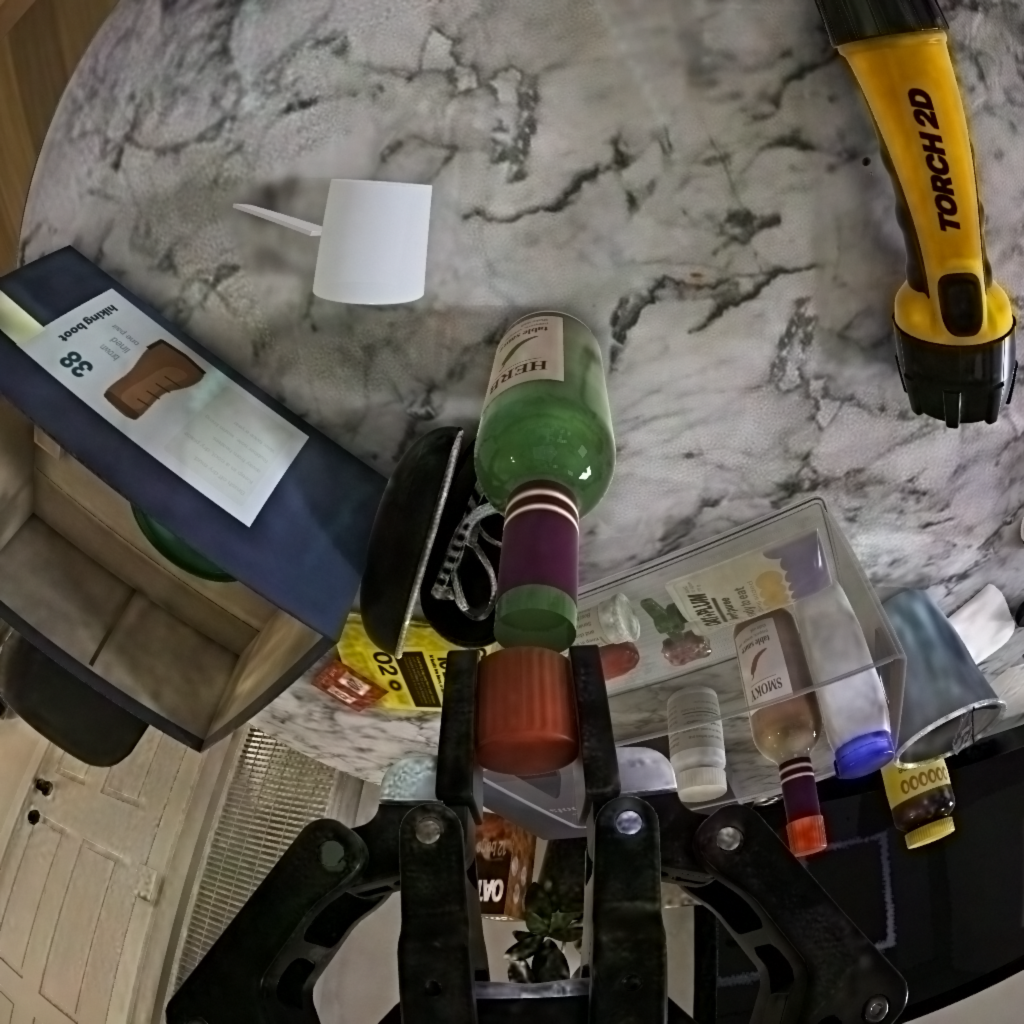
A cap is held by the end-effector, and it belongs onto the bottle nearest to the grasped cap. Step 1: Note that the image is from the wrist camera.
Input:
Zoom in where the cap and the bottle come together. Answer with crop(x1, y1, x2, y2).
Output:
crop(430, 560, 660, 790)
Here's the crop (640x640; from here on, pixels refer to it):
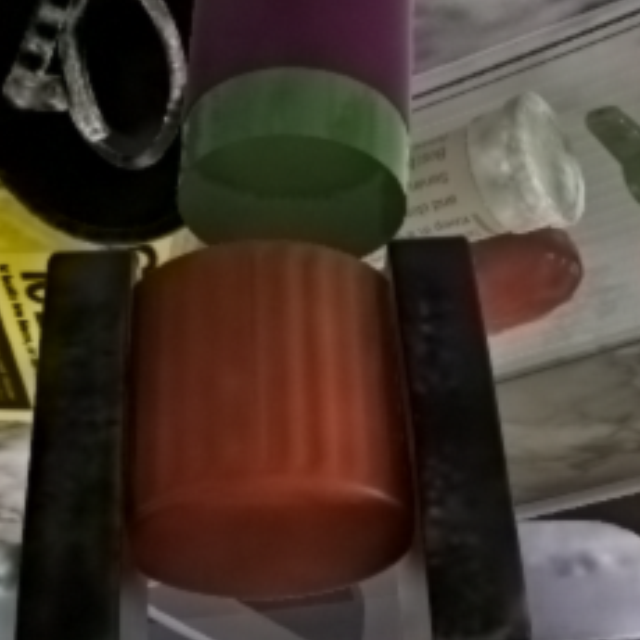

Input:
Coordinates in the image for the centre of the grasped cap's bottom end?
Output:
[260, 317]

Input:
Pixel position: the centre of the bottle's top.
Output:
[291, 207]

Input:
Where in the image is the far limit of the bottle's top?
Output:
[286, 271]

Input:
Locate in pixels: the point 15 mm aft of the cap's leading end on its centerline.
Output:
[265, 473]

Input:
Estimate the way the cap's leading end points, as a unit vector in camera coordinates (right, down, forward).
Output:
[-0.01, -0.65, 0.76]

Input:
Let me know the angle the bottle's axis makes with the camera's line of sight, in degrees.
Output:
53.9°

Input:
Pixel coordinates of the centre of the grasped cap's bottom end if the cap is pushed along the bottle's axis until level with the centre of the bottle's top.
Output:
[267, 216]

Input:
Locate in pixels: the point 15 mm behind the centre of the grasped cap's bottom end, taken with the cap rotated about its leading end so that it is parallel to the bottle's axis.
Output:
[247, 474]

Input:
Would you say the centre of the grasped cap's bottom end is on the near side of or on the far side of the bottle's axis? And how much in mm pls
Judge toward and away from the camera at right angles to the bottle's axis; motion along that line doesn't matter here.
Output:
far side, 1.6 mm

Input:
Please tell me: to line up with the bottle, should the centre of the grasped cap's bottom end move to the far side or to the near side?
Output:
near side

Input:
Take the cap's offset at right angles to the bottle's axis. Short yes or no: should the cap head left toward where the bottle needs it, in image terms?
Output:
No

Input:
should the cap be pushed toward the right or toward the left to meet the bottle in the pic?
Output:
toward the right
